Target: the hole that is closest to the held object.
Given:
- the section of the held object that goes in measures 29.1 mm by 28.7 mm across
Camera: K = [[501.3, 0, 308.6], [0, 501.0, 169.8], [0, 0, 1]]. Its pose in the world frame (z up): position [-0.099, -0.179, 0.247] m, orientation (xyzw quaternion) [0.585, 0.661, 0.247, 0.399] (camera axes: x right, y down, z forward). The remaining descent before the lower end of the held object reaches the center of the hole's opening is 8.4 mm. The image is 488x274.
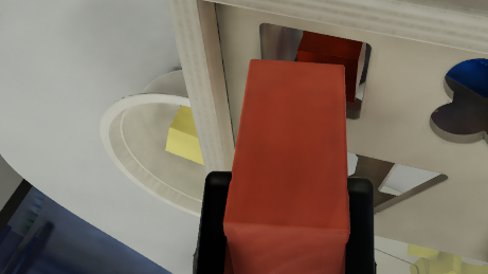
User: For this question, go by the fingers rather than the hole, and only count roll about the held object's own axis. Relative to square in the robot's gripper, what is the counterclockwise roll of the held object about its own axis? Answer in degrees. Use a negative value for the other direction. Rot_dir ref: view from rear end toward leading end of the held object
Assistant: -1

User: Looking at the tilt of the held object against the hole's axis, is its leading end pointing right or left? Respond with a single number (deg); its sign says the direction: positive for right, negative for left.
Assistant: -11

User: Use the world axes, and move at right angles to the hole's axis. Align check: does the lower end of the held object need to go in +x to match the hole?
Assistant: no

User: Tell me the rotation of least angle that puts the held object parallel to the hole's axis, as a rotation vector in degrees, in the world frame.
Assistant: [12, 5, 0]

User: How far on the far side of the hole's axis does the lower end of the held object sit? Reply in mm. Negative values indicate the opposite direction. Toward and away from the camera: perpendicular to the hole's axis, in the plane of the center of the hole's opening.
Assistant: 3

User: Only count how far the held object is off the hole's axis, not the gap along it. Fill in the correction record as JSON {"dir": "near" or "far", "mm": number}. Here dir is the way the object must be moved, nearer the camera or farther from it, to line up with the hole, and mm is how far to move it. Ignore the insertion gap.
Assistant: {"dir": "near", "mm": 3}

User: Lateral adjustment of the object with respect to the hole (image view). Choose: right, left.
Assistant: Right

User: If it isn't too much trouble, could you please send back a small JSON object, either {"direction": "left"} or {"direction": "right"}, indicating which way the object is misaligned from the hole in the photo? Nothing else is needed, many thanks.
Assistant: {"direction": "left"}

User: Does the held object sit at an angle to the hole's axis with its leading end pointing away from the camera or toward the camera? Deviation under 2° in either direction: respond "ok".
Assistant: away

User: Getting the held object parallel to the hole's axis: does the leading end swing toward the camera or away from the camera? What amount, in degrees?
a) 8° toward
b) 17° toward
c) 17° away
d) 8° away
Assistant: a

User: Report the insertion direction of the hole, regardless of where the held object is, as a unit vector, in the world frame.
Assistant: [0.00, 0.00, -1.00]

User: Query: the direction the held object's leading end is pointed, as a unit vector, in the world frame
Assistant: [0.08, -0.21, -0.97]

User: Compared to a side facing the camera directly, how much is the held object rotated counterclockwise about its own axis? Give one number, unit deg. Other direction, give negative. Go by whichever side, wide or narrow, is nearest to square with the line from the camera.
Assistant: 1

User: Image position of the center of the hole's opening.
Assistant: [312, 74]

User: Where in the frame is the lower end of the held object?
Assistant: [296, 96]

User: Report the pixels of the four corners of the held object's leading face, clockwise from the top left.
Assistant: [249, 57], [345, 62], [336, 130], [252, 125]

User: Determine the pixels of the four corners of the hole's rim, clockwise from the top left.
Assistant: [259, 21], [372, 43], [358, 120], [263, 100]

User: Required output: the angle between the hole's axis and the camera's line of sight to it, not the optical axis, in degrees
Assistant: 46°

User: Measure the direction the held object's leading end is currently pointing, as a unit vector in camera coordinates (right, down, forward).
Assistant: [0.03, -0.76, 0.64]

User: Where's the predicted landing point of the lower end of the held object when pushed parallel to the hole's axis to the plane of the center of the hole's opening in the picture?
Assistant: [302, 78]
